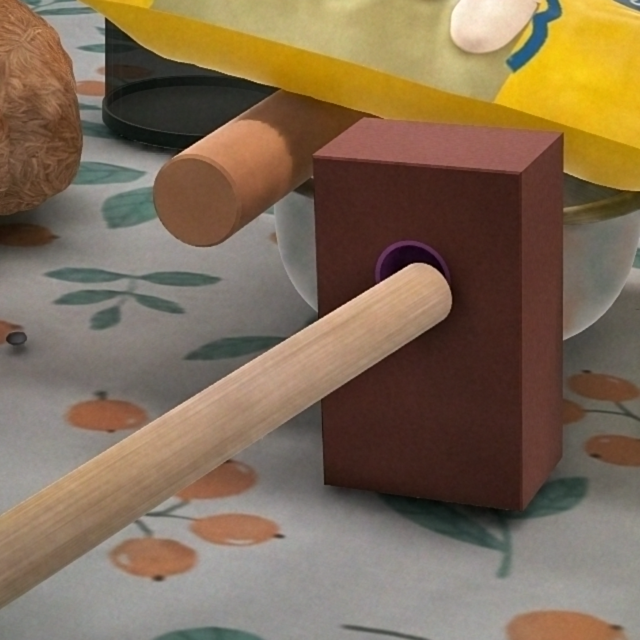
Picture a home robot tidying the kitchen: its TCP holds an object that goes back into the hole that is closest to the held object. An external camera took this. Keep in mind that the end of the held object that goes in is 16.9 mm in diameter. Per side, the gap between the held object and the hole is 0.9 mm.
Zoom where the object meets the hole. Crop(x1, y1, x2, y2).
crop(270, 180, 520, 430)
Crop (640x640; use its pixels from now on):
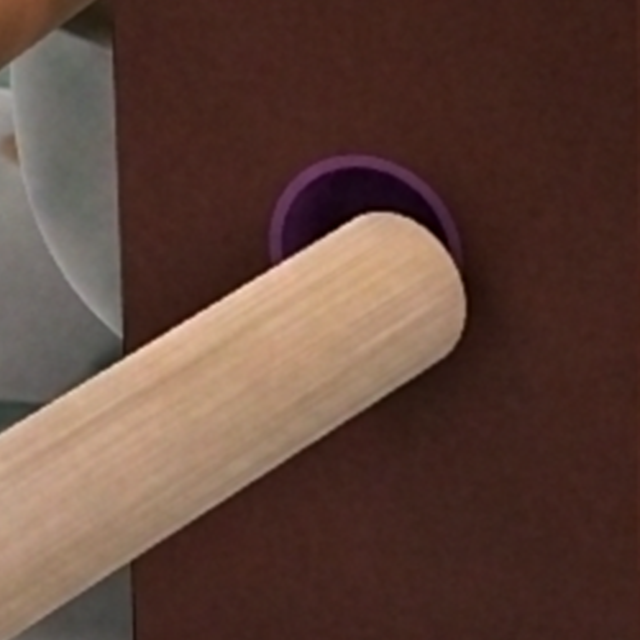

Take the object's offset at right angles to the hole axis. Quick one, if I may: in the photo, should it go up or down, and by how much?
Up, 1.6 mm

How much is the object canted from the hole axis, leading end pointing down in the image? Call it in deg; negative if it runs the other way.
-4

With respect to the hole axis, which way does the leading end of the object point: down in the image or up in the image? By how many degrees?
up, 4 degrees

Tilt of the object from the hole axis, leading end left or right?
right

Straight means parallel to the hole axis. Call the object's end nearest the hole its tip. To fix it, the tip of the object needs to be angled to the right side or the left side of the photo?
It needs to be angled to the left side.
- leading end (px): (401, 286)
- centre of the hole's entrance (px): (365, 252)
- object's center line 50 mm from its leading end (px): (117, 465)
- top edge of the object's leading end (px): (399, 211)
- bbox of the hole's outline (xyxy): [281, 166, 450, 338]
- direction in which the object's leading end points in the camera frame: [0.58, -0.36, 0.73]
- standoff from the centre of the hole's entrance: 4.1 mm
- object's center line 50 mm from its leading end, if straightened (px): (228, 455)
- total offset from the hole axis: 5.6 mm
